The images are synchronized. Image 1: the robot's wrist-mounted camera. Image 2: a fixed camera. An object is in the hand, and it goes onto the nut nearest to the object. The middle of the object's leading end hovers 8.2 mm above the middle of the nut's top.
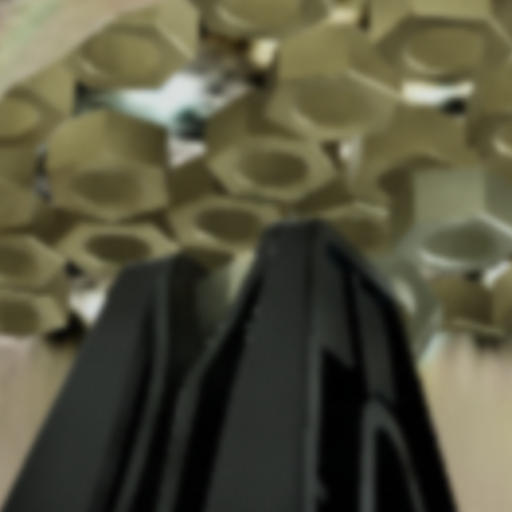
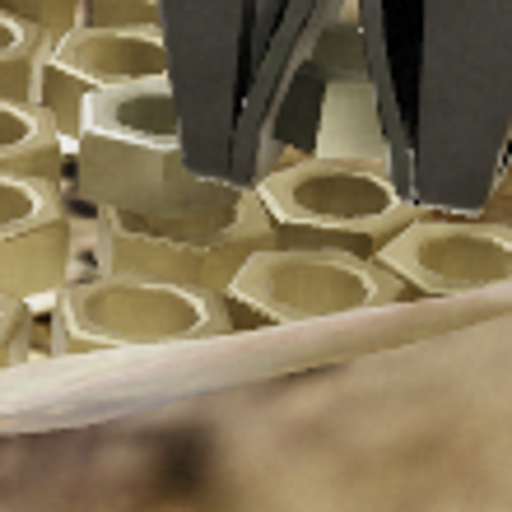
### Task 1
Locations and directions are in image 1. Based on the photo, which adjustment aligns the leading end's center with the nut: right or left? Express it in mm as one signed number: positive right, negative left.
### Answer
0

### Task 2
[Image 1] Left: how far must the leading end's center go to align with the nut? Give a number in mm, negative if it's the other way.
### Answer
0
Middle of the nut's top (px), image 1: (271, 171)
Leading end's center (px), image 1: (264, 285)
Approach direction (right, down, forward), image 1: [0.01, -0.76, 0.65]
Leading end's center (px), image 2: (336, 127)
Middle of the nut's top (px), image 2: (317, 284)
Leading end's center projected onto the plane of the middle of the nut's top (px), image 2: (318, 287)
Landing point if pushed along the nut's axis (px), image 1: (268, 169)
